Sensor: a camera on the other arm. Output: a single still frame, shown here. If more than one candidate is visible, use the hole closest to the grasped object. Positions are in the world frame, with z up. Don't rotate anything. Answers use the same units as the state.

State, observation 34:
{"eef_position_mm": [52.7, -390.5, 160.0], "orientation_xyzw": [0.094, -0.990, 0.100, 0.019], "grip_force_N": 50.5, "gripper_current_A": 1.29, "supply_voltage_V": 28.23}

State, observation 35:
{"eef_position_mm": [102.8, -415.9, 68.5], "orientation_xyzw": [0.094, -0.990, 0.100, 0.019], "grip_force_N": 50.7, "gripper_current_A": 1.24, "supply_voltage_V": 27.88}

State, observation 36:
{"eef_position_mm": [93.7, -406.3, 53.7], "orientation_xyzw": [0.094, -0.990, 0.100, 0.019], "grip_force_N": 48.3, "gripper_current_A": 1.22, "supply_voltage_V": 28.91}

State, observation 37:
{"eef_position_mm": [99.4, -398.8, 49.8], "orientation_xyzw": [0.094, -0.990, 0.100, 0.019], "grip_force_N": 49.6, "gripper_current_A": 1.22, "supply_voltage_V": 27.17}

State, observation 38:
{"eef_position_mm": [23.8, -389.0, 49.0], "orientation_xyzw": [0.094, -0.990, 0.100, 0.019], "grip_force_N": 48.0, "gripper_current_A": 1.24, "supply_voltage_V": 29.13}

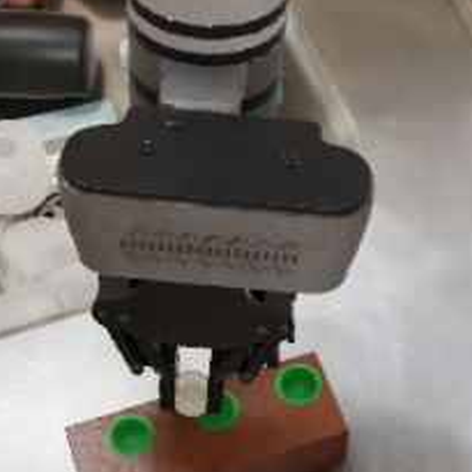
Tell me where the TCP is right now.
[23.8, -389.0, 49.0]
